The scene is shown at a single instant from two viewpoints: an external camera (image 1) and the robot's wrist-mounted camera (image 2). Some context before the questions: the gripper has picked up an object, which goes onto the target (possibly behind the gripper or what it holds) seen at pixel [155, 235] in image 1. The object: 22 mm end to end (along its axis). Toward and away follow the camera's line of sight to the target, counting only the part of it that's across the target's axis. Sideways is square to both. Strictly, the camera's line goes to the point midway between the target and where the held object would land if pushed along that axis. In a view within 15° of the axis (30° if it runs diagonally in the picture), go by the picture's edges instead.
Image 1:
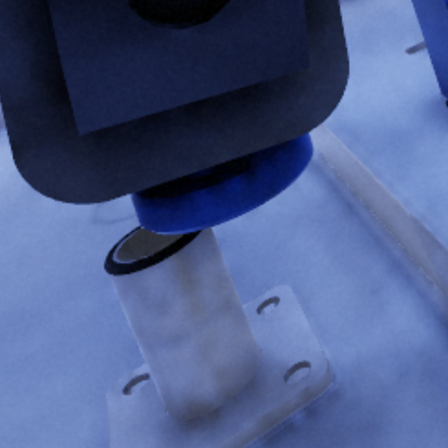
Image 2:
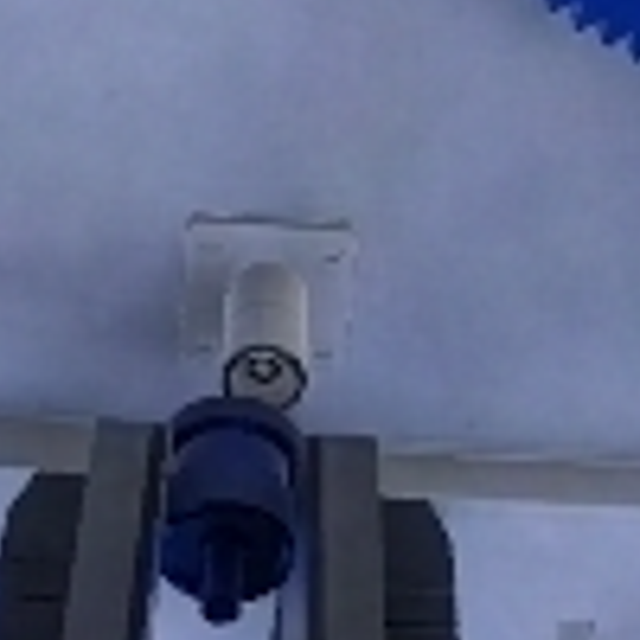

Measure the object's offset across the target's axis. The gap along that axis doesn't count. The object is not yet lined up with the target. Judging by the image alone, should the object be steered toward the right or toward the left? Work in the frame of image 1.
Toward the left
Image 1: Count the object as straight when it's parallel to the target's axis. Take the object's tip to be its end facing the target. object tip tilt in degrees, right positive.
-3
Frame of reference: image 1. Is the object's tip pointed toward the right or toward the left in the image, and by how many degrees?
Toward the left, 3°
